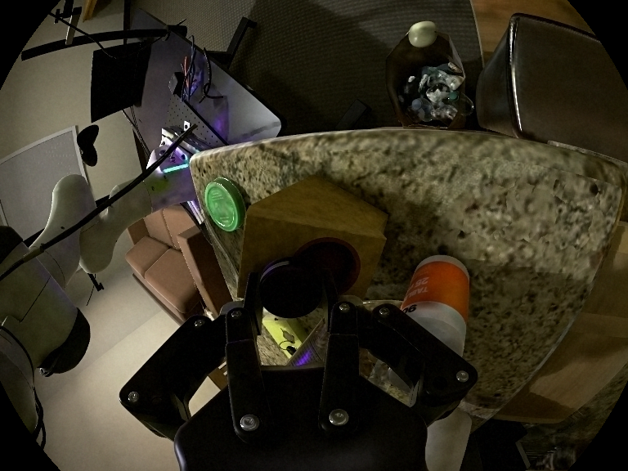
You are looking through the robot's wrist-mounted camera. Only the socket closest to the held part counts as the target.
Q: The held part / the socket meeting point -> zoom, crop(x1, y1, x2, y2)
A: crop(190, 170, 440, 420)
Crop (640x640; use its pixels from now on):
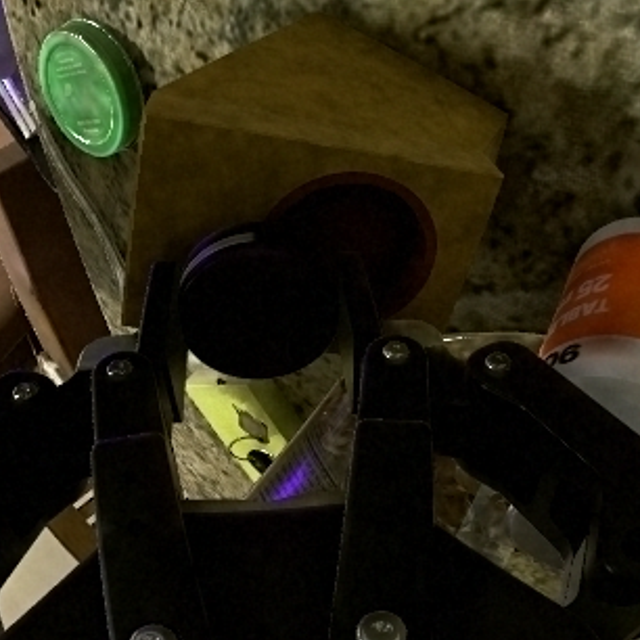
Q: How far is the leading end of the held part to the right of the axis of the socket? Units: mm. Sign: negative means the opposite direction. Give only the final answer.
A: -24.1
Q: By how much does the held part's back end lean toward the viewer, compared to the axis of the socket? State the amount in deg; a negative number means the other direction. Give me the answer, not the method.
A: 0
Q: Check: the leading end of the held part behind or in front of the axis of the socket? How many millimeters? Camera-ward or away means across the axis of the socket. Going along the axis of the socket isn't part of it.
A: behind, 4.5 mm
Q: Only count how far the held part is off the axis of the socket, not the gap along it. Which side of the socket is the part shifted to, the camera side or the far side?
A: The far side, 4.5 mm.
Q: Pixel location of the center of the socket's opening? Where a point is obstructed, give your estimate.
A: x=346, y=257
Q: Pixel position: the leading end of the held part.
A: x=257, y=287
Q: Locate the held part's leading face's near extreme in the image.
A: x=243, y=221
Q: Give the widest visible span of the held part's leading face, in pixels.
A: 153 px
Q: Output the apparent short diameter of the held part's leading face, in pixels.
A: 126 px
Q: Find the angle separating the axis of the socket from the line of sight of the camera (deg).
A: 33°
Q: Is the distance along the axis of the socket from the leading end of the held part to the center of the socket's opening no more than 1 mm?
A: yes
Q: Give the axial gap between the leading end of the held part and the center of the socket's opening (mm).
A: 0.6 mm
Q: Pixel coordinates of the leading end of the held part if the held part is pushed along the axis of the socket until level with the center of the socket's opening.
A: x=257, y=286
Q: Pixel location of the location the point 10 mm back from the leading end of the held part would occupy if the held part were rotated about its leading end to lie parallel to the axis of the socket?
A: x=258, y=310
